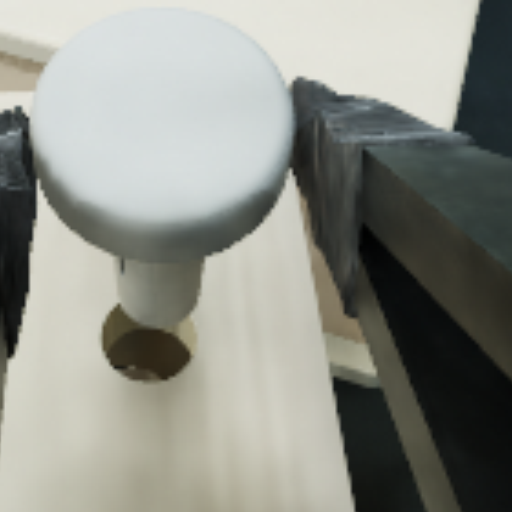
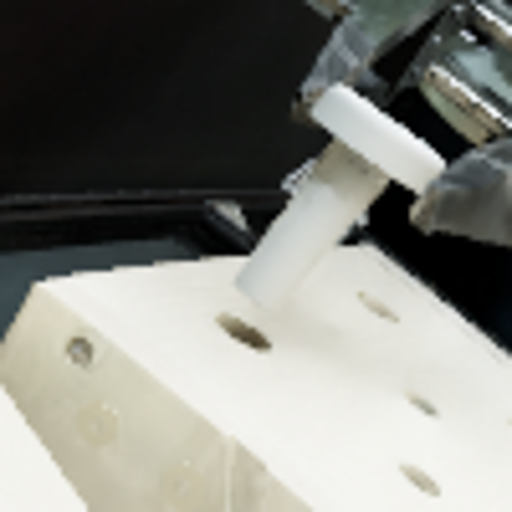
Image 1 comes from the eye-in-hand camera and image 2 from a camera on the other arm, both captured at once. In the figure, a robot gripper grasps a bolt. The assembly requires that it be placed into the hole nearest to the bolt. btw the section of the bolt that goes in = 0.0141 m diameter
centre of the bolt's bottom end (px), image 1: (158, 288)
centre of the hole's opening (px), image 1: (148, 336)
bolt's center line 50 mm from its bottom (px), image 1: (161, 129)
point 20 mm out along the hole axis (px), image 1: (148, 272)
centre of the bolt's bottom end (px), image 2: (254, 297)
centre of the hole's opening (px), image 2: (243, 332)
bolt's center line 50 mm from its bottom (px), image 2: (376, 140)
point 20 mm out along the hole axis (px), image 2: (285, 270)
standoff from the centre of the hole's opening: 10.3 mm
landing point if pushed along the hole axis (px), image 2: (232, 328)
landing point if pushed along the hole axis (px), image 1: (158, 320)

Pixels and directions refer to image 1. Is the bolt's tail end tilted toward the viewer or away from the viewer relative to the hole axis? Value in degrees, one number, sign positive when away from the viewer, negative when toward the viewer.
-7.4

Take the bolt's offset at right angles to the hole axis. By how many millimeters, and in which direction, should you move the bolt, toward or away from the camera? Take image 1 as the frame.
3.0 mm toward the camera

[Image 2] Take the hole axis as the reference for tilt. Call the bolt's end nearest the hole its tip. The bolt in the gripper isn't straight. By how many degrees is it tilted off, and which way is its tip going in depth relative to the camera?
7.0°, tip toward the camera

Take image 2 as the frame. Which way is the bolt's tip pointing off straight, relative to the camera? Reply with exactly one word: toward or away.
toward
